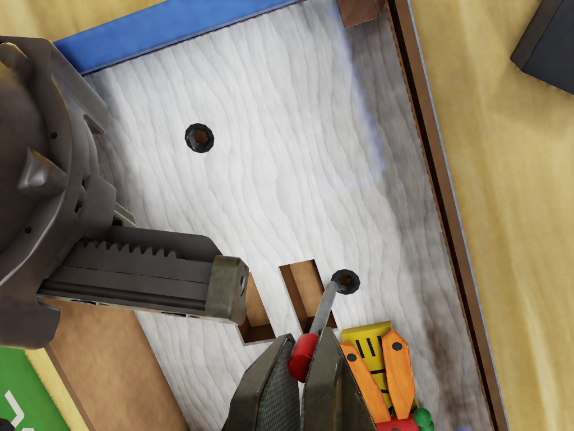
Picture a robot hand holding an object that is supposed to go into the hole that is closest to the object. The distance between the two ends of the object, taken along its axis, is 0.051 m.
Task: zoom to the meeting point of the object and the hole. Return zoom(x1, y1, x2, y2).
zoom(290, 250, 390, 350)
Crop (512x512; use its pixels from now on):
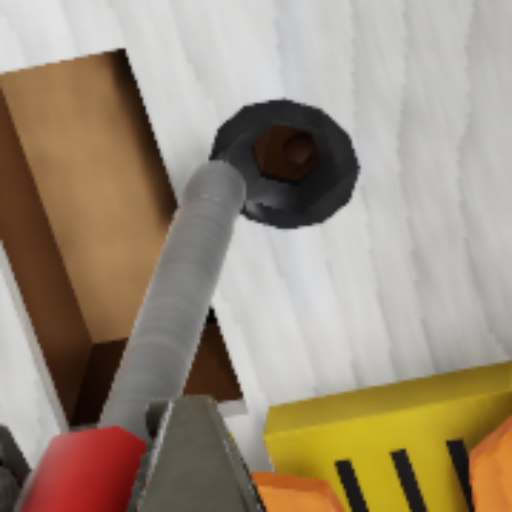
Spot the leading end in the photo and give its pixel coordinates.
[222, 170]
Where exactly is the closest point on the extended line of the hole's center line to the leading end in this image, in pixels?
[279, 184]
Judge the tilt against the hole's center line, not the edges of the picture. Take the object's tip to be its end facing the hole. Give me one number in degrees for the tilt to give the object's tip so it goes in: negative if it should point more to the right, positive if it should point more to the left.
+3°
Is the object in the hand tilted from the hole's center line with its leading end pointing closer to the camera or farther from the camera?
Farther
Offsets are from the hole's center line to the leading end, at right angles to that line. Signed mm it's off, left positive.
3.9 mm
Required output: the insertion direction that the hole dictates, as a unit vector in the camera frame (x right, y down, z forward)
[0.19, -0.40, 0.90]
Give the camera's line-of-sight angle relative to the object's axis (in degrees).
28
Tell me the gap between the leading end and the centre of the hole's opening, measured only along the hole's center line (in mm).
2.6
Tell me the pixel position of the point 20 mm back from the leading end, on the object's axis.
[172, 316]
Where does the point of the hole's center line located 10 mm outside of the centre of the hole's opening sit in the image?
[267, 242]
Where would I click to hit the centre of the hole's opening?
[283, 164]
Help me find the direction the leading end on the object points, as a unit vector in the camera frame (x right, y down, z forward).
[0.23, -0.34, 0.91]
